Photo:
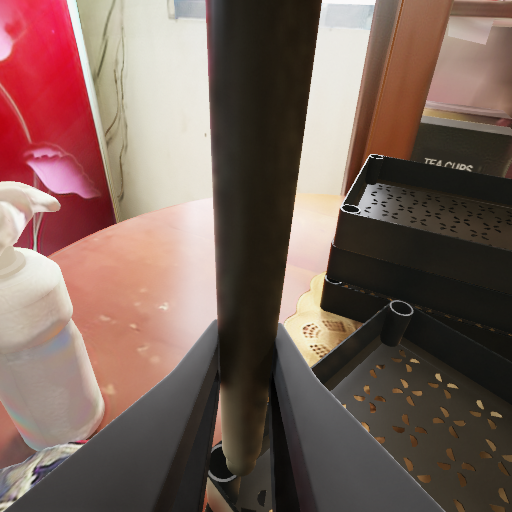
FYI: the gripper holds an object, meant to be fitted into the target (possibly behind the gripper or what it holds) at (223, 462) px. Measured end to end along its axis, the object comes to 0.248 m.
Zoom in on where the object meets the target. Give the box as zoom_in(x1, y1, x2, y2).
zoom_in(200, 372, 340, 512)
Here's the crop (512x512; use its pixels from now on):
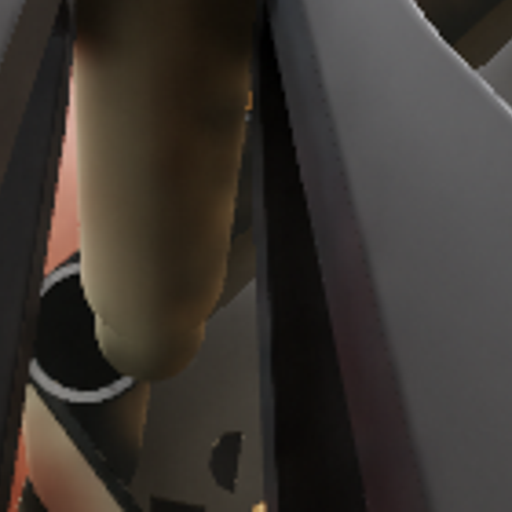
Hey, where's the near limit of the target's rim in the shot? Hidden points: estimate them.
(83, 389)
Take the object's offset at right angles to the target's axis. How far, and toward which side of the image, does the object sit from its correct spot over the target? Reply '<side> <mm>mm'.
right 7.9mm
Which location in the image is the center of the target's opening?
(87, 329)
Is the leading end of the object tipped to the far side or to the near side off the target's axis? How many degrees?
far side, 6°
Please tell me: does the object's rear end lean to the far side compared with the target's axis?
no
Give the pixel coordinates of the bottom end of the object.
(150, 322)
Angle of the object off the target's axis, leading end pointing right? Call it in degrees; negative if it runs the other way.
1
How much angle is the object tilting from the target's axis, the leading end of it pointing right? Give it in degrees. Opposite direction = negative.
1
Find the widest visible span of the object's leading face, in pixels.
119 px
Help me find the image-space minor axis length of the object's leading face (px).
108 px
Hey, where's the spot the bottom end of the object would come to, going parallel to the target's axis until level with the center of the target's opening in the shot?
(148, 345)
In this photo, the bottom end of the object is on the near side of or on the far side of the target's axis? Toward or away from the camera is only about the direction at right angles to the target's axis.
near side
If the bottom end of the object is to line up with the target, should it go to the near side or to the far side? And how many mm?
far side, 1.8 mm
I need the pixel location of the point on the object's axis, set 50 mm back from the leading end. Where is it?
(160, 124)
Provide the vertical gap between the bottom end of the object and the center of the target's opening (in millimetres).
5.7 mm
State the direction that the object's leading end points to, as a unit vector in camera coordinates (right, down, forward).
[-0.05, 0.77, 0.64]
